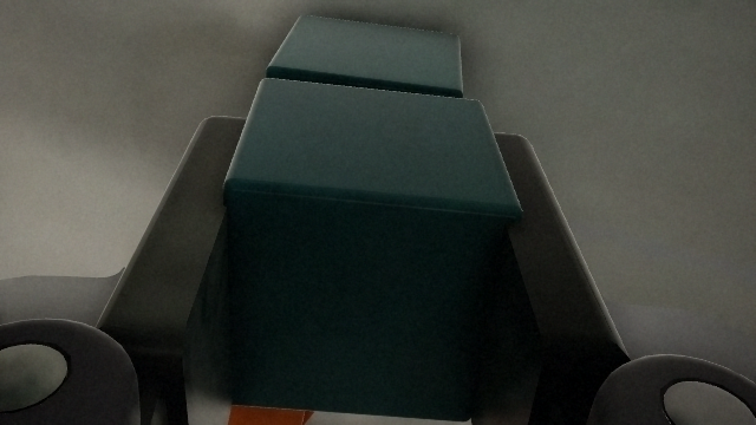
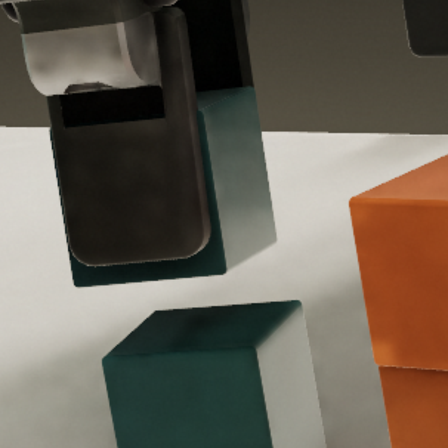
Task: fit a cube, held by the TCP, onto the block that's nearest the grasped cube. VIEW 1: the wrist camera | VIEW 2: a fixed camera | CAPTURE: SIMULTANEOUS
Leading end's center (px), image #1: (361, 185)
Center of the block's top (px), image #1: (355, 168)
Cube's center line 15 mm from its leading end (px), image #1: (360, 254)
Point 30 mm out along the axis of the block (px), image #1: (324, 304)
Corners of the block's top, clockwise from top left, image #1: (263, 65), (465, 91), (436, 258), (259, 235)
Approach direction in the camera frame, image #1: [0.08, -0.51, 0.86]
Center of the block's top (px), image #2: (202, 327)
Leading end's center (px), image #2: (177, 266)
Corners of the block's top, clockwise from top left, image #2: (97, 358), (152, 309), (303, 297), (254, 347)
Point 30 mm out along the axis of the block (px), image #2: (169, 142)
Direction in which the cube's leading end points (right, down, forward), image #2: [0.15, 0.97, 0.16]
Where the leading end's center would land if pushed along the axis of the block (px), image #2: (187, 326)
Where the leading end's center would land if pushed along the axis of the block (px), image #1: (368, 150)
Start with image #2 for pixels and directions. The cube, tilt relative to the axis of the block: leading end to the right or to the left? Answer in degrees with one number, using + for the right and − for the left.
-1
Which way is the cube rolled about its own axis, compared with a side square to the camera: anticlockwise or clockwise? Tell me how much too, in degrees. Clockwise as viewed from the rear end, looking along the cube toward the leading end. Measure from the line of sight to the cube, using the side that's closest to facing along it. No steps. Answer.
Clockwise, 22°
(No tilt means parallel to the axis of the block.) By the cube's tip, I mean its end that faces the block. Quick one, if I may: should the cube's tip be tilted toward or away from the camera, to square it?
Away
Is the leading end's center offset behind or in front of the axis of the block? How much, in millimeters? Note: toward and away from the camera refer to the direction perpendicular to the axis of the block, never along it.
Behind, 2.5 mm
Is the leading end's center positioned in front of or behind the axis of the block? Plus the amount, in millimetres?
Behind, 2.5 mm
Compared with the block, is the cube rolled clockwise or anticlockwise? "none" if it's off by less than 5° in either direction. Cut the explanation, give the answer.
none
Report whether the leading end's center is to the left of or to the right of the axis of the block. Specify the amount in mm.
Left, 2.2 mm
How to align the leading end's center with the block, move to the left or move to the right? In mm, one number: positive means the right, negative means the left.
+2.2
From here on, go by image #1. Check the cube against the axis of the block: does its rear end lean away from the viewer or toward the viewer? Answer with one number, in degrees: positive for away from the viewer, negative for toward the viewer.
-1
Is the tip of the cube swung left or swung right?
It's swung left.
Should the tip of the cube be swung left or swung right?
It should be swung right.
